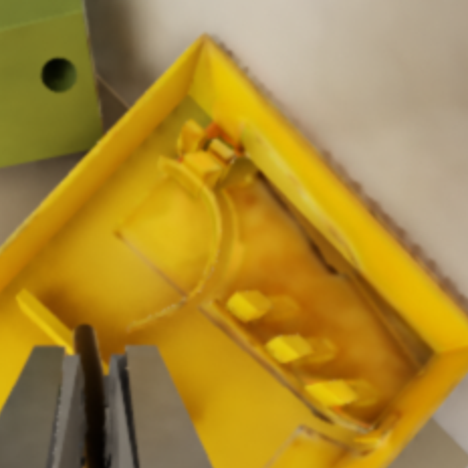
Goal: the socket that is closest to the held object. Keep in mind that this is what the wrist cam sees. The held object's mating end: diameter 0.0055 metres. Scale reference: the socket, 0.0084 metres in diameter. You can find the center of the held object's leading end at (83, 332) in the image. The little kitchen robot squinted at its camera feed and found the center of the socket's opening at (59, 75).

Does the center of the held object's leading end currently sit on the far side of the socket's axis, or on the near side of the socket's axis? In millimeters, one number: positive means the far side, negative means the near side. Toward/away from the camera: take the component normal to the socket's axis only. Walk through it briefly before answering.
Leading end at (83, 332), socket at (59, 75)
Gap along the axis ≈ 66.8 mm
Pushed straight in, it lands at (56, 63)
Its miss has a component of 12.5 px to the near side
Scale that way ≈ 4.22 px/mm
Offset = 12.5 / 4.22 = 3.0 mm
=> -3.0
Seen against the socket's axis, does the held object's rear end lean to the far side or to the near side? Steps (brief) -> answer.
If it were straight, the held object would be seen about 64° from end-on
It's seen about 38° from end-on
Its rear end leans 64 - 38 = 26° to the near side, so its leading end points to the far side
=> near side
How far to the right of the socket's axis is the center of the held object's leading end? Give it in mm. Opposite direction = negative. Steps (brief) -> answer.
Leading end at (83, 332), socket at (59, 75)
Gap along the axis ≈ 66.8 mm
Pushed straight in, it lands at (56, 63)
Its miss has a component of 1.0 px left
Scale that way ≈ 4.34 px/mm
Offset = 1.0 / 4.34 = 0.2 mm
=> -0.2
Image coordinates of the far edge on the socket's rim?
(60, 92)
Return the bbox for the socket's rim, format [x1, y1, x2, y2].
[41, 57, 77, 92]
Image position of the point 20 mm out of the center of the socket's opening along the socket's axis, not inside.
(66, 146)
